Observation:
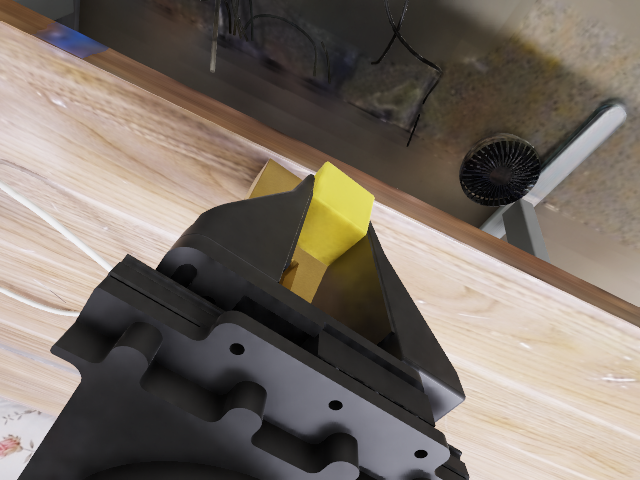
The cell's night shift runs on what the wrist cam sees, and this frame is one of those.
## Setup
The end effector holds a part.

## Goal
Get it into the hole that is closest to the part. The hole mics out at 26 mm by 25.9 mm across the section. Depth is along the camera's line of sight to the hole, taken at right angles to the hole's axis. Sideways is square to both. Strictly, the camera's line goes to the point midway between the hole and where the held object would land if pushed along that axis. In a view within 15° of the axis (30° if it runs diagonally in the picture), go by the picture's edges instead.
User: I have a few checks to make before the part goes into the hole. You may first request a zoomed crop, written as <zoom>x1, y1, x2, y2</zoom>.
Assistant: <zoom>190, 120, 410, 340</zoom>
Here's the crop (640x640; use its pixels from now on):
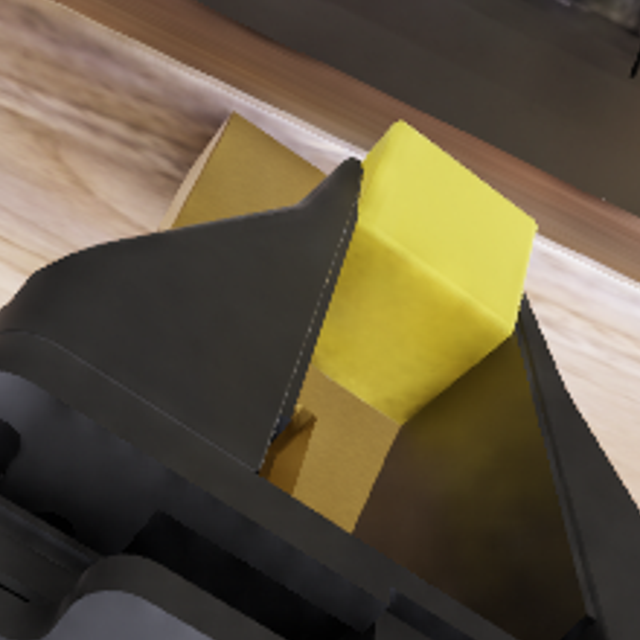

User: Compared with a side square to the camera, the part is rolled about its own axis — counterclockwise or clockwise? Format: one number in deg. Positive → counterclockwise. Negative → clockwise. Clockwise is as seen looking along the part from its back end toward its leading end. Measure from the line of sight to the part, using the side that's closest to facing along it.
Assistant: 15.7

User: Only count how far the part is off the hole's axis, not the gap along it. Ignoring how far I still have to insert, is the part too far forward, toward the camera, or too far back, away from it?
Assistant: It's too far forward.

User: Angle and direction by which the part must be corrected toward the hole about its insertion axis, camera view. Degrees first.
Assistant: 3.0° counterclockwise

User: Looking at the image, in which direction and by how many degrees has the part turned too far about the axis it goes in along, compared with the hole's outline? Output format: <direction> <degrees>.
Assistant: clockwise 3.0

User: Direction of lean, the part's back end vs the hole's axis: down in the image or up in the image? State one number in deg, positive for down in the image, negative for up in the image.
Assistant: -0.3

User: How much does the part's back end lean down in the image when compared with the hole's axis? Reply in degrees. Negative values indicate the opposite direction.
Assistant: -0.3

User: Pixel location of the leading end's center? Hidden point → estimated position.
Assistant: x=351, y=324

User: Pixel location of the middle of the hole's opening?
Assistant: x=235, y=433

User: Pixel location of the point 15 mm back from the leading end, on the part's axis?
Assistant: x=414, y=261

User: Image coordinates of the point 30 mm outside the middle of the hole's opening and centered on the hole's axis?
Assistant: x=331, y=338

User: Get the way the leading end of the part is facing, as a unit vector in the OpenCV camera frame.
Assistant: [-0.56, 0.53, 0.64]

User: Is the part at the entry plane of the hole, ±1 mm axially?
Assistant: no

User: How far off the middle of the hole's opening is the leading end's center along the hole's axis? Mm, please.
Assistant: 40.4 mm

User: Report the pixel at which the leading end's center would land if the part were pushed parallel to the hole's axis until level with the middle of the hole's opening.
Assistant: x=215, y=457
